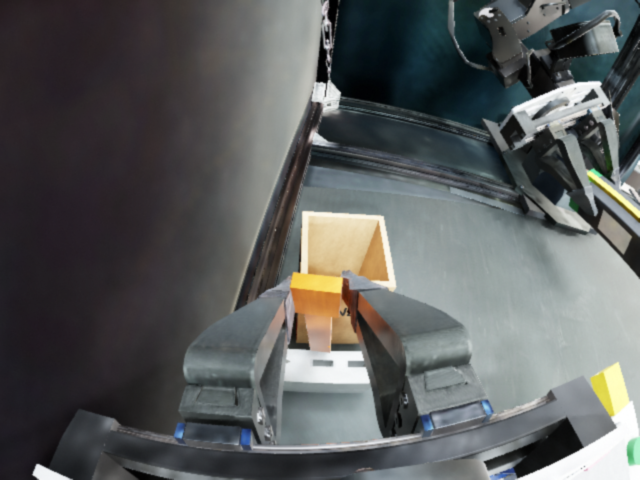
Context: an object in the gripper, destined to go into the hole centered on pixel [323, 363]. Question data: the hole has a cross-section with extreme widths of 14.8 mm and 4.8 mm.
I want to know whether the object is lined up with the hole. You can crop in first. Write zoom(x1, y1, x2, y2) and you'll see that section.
zoom(270, 290, 370, 390)
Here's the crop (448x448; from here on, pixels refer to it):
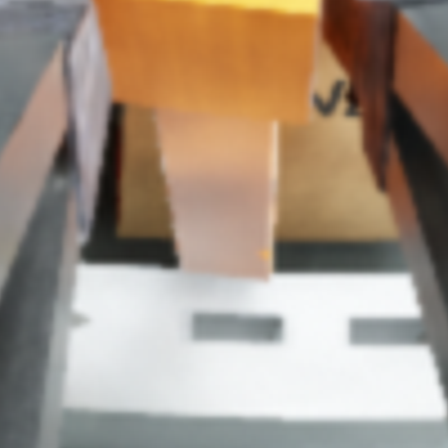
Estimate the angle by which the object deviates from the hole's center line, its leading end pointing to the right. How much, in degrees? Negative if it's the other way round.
6
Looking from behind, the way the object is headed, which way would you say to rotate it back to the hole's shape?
Counterclockwise.
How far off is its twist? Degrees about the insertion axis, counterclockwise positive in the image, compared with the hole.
-7
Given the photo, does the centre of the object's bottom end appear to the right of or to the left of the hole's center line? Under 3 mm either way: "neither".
Left
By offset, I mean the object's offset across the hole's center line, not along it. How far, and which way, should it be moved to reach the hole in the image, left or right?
5.2 mm right
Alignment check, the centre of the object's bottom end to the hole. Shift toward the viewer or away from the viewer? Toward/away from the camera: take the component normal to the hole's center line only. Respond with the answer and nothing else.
Toward
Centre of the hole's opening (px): (237, 328)
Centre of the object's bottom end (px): (226, 265)
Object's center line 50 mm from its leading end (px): (218, 144)
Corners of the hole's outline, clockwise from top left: (191, 312), (284, 315), (284, 344), (190, 340)
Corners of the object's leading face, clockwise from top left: (184, 248), (272, 259), (269, 282), (180, 271)
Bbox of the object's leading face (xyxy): [180, 248, 272, 282]
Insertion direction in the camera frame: [-0.09, 0.61, 0.79]
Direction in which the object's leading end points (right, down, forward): [0.02, 0.62, 0.78]
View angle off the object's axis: 18 deg
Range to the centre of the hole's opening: 21.6 cm
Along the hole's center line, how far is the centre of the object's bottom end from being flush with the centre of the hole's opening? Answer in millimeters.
Hard to tell from this far: about 0 to 10 mm. A closer look would help.
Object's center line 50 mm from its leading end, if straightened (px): (265, 150)
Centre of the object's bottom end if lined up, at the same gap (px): (240, 322)
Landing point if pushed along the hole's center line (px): (224, 271)
